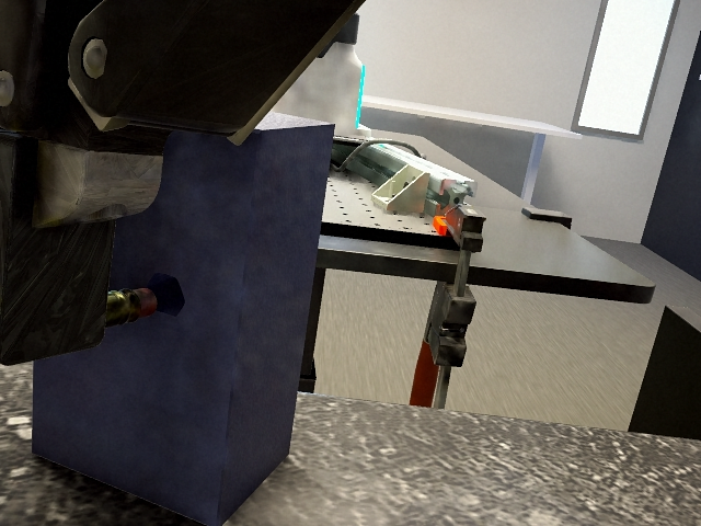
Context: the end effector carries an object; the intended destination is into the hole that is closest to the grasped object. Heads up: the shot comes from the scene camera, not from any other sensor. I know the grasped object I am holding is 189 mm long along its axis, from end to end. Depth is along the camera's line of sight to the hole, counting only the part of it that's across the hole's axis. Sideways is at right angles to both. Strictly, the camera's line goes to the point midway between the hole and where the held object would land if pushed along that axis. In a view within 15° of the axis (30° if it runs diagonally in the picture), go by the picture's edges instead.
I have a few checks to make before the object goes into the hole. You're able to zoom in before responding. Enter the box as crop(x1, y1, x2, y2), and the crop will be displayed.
crop(100, 230, 210, 340)
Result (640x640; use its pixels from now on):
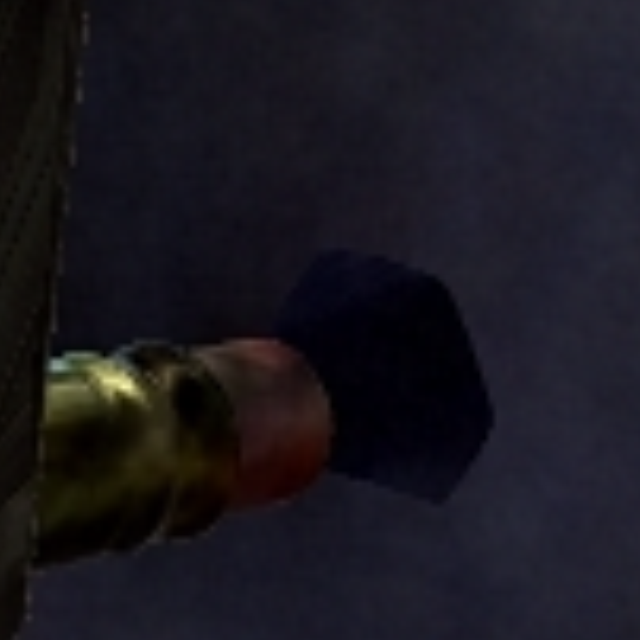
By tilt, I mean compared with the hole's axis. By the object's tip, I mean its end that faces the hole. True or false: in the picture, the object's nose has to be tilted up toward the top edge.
True
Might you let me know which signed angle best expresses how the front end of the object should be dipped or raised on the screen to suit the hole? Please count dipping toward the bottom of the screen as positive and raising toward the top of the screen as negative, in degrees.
-8.8°
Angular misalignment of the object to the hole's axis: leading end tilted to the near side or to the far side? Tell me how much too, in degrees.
6.0° to the near side
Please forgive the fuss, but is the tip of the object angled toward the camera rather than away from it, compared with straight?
Yes
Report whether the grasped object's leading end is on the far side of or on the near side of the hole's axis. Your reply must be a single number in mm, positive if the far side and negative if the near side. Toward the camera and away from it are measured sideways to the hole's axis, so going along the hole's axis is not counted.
2
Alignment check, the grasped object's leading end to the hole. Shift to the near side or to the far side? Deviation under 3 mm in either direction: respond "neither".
neither
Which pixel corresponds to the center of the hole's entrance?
[375, 386]
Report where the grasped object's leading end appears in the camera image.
[282, 418]
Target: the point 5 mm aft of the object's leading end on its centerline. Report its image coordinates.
[179, 440]
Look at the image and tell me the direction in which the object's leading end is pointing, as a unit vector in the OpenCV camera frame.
[0.50, -0.11, 0.86]
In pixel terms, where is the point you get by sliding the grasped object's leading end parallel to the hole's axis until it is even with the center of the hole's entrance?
[342, 392]
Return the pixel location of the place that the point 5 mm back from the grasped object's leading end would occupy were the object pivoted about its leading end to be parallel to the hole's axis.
[196, 455]
